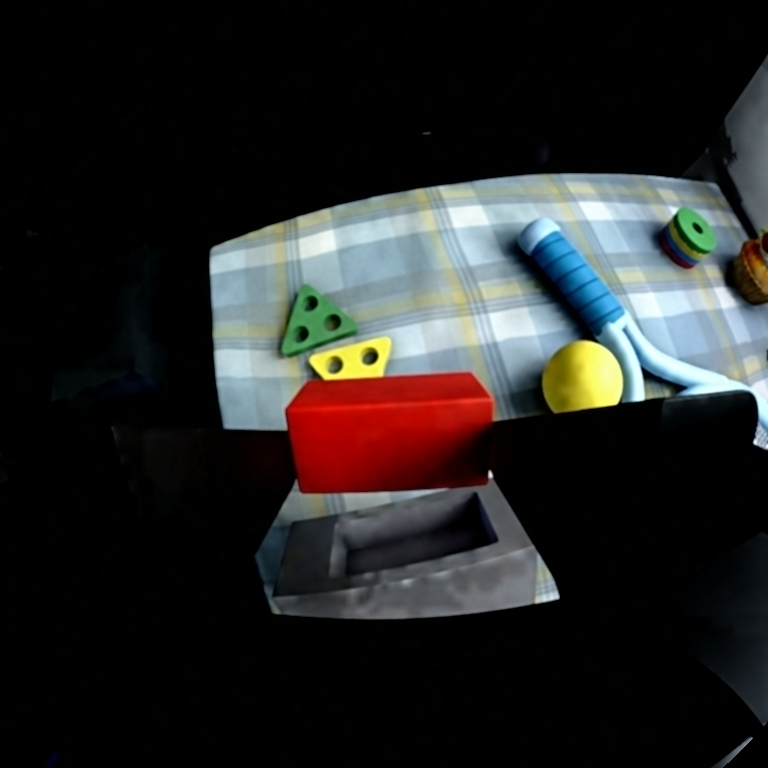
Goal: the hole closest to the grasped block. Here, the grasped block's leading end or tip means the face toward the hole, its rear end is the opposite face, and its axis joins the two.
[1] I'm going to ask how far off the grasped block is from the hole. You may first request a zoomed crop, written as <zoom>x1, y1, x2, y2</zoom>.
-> <zoom>230, 290, 620, 680</zoom>
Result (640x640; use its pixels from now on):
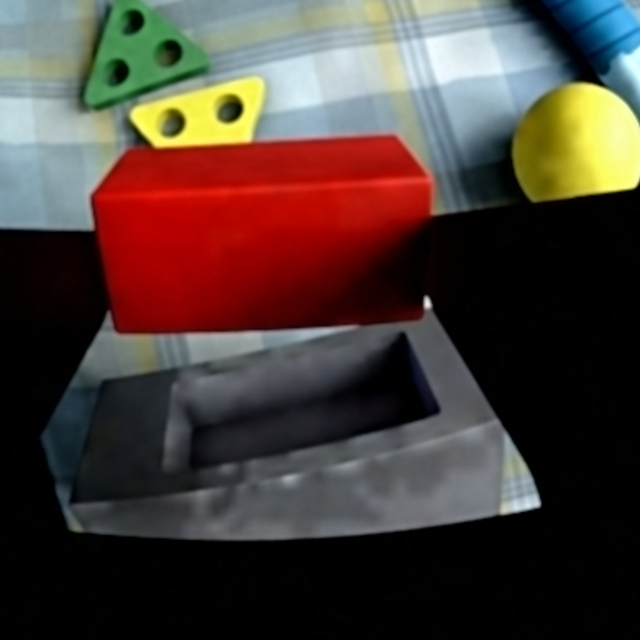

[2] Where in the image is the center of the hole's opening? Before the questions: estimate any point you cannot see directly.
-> [293, 401]

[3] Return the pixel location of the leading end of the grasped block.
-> [268, 295]

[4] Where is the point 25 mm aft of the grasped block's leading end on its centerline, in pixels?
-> [261, 181]

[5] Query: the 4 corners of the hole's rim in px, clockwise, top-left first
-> [172, 383], [404, 330], [442, 413], [161, 474]

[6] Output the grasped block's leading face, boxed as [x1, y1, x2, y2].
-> [113, 254, 425, 337]

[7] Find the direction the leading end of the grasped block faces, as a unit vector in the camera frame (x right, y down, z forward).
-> [0.06, 0.95, 0.29]

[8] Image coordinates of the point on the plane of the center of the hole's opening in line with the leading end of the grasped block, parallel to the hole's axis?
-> [301, 410]

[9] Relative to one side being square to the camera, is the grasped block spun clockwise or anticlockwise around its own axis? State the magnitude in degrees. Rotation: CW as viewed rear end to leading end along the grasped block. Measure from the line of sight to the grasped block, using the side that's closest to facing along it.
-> Clockwise, 1°

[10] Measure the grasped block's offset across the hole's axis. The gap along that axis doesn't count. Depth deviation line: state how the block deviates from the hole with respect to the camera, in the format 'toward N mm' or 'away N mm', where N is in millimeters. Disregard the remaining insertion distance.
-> toward 4.2 mm

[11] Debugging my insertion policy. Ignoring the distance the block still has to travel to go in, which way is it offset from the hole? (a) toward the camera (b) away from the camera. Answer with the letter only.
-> a

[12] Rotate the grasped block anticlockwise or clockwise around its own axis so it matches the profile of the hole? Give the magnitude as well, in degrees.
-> Anticlockwise, 3°

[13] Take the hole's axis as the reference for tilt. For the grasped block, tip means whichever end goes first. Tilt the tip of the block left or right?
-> Right

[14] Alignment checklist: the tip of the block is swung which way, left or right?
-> left
